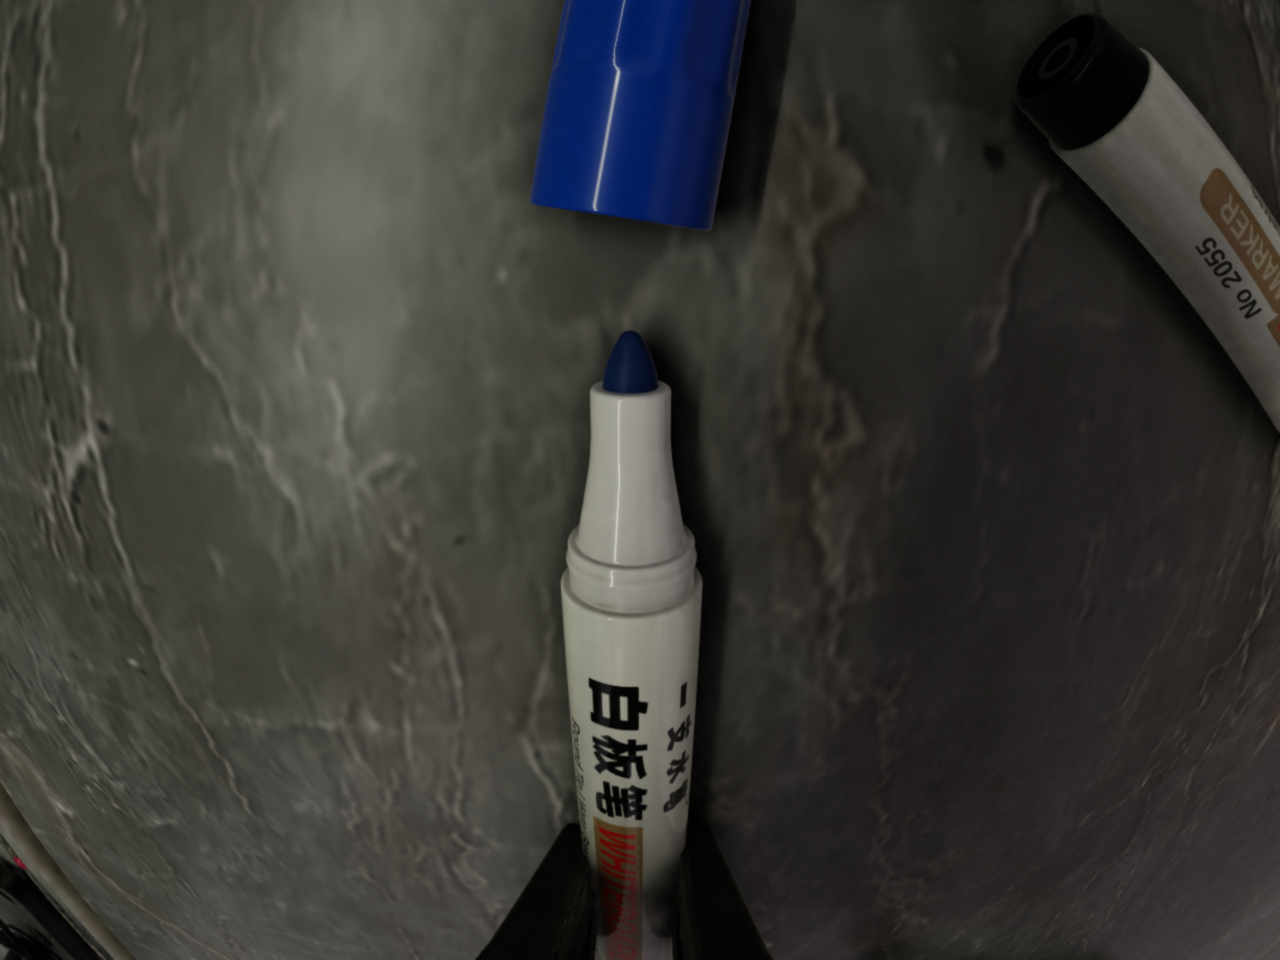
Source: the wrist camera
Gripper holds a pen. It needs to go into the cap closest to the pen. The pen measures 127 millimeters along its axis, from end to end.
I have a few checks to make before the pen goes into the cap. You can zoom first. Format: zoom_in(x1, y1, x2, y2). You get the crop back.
zoom_in(260, 170, 850, 760)
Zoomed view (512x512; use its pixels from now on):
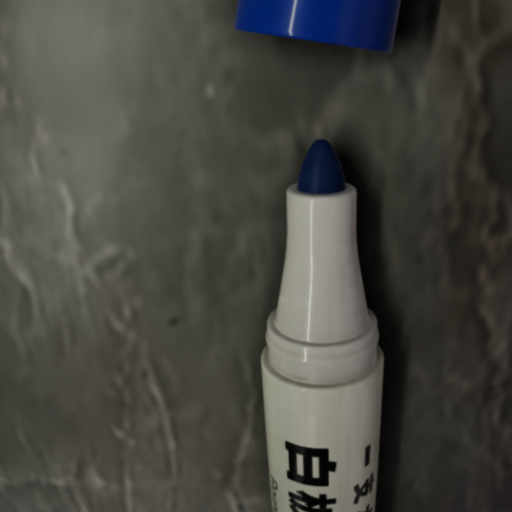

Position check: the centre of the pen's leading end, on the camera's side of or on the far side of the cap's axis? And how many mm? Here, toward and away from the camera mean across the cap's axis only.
Hard to tell from this view: somewhere between 8.0 mm to the camera's side and 6.0 mm to the far side. I'd look again from closer, or from another side.

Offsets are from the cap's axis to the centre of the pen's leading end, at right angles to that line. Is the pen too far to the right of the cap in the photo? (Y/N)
Y

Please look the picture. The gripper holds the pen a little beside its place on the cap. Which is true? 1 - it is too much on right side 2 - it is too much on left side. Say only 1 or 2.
1

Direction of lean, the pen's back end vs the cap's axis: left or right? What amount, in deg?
right, 9.1°
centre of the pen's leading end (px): (321,139)
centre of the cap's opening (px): (313,39)
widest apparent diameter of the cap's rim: 138 px
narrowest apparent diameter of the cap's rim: 3 px
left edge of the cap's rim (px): (244,30)
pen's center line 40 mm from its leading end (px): (323,463)
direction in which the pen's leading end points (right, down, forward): [0.00, -0.92, -0.39]

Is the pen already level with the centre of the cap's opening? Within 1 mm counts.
no
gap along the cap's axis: 9.3 mm
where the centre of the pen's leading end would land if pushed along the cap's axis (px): (337,43)
